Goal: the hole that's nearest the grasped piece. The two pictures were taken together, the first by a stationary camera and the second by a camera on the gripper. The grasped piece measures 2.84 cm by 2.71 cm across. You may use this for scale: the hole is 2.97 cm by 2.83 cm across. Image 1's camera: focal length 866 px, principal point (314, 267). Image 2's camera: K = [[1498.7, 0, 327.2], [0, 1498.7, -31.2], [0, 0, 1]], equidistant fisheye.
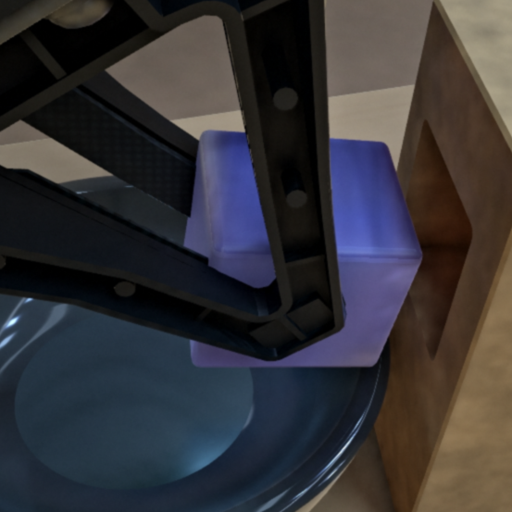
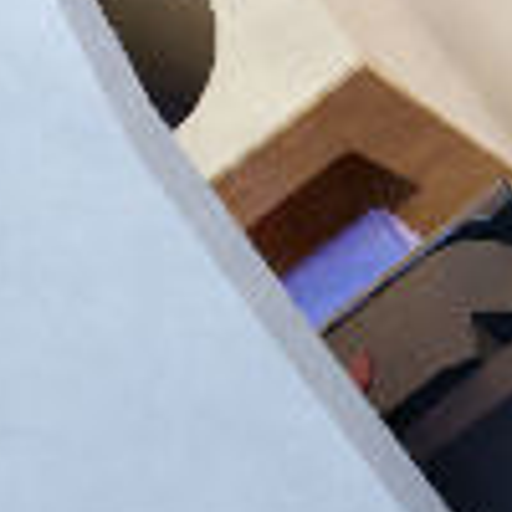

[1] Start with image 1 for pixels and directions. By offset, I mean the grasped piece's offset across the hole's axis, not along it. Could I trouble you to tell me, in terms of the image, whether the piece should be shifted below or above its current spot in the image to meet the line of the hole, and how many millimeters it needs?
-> Above, 2.2 mm

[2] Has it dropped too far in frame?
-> Yes

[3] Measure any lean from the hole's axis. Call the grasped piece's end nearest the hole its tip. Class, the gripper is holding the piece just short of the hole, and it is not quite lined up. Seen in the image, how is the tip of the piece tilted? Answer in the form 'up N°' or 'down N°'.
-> down 4°

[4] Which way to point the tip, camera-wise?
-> Toward the camera.

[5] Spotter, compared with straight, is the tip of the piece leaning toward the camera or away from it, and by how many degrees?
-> Away from the camera, 4°

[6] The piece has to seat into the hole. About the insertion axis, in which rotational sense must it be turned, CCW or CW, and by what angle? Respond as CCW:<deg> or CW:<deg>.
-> CCW:3

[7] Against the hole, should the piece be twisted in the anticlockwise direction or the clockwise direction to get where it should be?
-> anticlockwise

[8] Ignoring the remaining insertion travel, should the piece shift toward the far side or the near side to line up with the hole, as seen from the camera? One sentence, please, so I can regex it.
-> It should shift toward the near side.

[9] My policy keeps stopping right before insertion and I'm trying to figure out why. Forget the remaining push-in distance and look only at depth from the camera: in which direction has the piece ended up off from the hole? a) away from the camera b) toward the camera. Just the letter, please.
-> a
